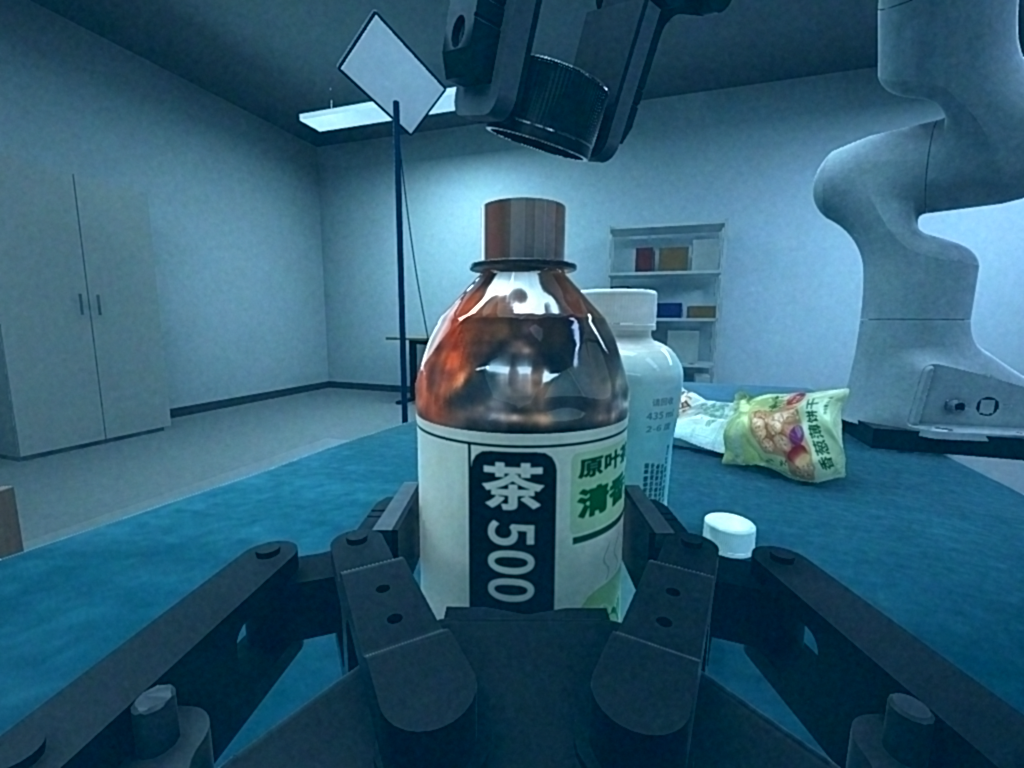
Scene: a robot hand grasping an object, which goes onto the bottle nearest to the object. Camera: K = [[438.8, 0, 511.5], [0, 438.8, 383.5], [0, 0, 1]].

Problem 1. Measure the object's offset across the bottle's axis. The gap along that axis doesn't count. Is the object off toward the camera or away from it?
toward
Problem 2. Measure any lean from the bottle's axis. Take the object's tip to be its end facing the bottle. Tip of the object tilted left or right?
Left
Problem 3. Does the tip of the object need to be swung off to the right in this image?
Yes.
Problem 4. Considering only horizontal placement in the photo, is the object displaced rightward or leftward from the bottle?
It's displaced rightward.
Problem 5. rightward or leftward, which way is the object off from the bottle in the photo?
rightward
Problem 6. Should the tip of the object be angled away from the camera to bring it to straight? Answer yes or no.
no
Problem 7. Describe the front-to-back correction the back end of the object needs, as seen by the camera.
Leaning away from the camera
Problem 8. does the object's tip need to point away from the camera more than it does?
no
